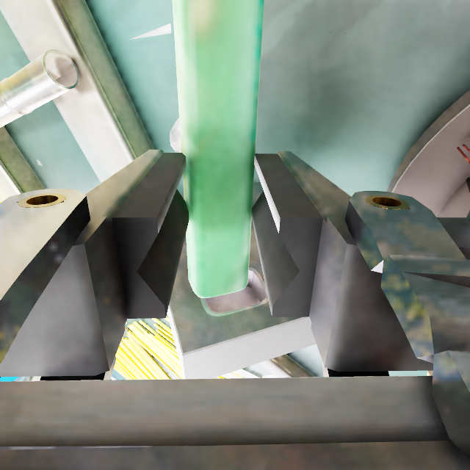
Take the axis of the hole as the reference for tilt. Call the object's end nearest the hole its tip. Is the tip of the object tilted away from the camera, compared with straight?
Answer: No

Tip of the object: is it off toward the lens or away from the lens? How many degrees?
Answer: Toward the lens, 10°

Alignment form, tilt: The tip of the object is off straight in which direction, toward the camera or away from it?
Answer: The tip is off straight by 10° toward the camera.

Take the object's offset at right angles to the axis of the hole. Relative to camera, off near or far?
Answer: Near

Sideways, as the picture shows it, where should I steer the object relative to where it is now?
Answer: Further right

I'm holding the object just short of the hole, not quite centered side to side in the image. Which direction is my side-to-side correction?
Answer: Rightward.

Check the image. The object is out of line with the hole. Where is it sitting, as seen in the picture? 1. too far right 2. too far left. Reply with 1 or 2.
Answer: 2

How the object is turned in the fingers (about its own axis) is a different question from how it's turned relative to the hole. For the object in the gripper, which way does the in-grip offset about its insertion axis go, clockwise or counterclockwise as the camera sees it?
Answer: counterclockwise

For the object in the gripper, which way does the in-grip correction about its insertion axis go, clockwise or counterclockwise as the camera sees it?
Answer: clockwise
